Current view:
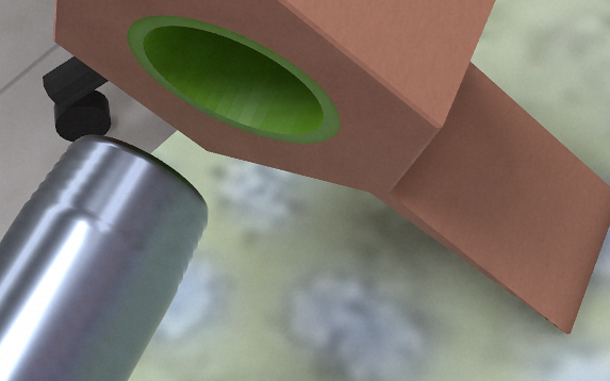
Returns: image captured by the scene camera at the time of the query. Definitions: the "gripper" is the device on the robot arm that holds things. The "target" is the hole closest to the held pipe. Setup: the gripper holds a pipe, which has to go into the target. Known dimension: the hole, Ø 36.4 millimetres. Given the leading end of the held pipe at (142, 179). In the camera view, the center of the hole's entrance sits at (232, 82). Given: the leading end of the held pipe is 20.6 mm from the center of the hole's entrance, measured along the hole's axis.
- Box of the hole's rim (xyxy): [142, 25, 323, 134]
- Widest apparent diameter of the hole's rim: 197 px
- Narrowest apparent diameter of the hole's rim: 73 px
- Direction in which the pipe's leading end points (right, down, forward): [0.45, -0.80, 0.40]
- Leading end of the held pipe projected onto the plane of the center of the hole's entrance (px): (187, 87)
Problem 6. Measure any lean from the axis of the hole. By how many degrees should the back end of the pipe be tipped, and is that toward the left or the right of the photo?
4.1°, toward the right.
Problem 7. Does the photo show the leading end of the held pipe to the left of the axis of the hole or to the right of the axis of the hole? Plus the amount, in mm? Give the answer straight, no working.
7.1 mm left
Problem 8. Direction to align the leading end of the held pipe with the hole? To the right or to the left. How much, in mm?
7.1 mm right
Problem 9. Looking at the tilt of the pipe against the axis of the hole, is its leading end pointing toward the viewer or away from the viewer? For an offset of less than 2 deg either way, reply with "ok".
Away
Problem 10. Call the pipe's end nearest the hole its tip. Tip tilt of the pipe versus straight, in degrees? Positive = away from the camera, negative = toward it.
+2.5°
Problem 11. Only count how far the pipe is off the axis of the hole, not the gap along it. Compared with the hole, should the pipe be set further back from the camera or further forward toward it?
Further forward
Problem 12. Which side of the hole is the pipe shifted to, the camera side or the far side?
The far side, 12.6 mm.
